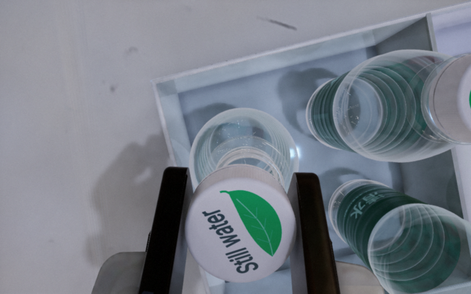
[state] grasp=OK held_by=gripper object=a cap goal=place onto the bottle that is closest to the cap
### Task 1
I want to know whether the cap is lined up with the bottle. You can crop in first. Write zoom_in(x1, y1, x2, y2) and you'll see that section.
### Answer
zoom_in(150, 84, 360, 294)
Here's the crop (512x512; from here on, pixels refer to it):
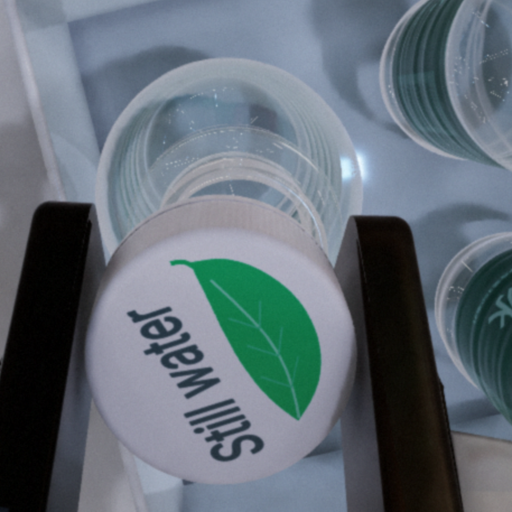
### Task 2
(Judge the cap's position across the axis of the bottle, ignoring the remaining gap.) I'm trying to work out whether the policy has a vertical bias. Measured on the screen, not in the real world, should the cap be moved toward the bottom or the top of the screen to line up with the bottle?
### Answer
Top
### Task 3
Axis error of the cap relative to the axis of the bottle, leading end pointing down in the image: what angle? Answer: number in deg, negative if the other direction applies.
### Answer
-5
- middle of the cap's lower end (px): (219, 312)
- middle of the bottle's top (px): (238, 256)
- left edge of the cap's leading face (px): (97, 312)
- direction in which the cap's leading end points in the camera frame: [0.00, -0.16, 0.99]
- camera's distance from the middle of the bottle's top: 10.5 cm
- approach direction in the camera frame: [0.01, -0.08, 1.00]
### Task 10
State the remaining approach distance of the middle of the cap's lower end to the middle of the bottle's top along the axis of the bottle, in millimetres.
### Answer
Hard to tell from nearly end-on: roughly 3 to 14 mm. A look from the side would help.
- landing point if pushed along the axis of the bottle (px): (218, 303)
